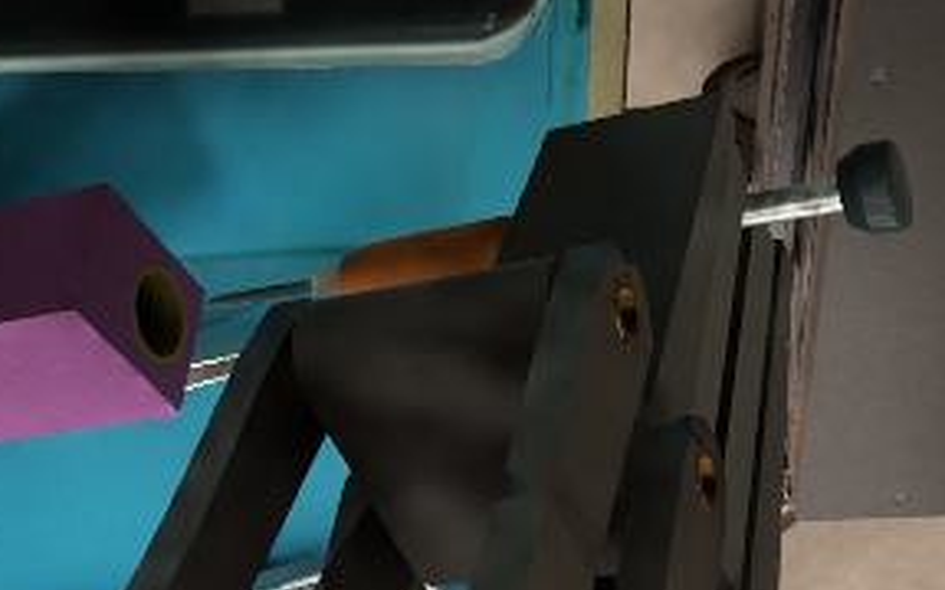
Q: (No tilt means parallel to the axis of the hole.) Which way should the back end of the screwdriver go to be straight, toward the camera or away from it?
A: Away from the camera, by 6°.
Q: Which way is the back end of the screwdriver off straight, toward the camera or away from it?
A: Toward the camera, by 6°.
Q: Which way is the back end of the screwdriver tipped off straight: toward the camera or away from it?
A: The back end is tipped toward the camera.
